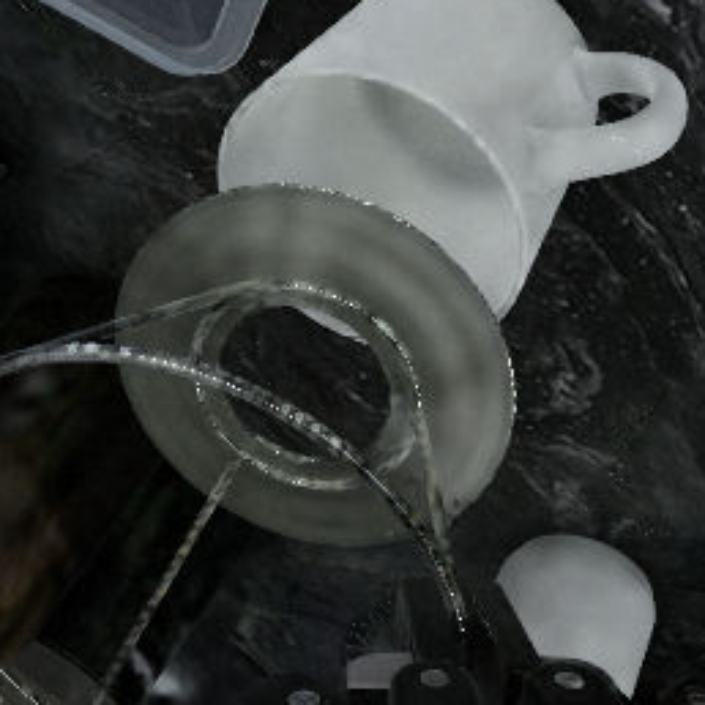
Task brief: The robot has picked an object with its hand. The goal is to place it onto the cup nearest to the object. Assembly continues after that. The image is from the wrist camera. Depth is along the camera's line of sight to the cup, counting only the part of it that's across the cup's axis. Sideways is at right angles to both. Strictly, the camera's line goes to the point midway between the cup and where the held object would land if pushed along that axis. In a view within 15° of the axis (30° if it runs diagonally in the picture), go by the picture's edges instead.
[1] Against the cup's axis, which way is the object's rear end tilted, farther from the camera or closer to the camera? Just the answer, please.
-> closer
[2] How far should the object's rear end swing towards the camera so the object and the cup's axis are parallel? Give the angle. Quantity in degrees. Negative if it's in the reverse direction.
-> -16
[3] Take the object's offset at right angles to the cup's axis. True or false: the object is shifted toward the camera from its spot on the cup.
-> False
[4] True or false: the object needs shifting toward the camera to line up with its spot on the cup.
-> True
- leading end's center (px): (304, 383)
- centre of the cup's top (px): (363, 222)
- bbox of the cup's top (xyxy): [215, 69, 527, 352]
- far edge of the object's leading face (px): (219, 503)
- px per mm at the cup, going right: 4.3
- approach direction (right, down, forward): [0.46, -0.73, 0.52]
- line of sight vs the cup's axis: 43°
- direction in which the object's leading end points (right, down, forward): [0.33, -0.61, 0.72]
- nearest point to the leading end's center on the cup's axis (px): (312, 291)
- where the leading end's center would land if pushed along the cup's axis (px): (351, 312)
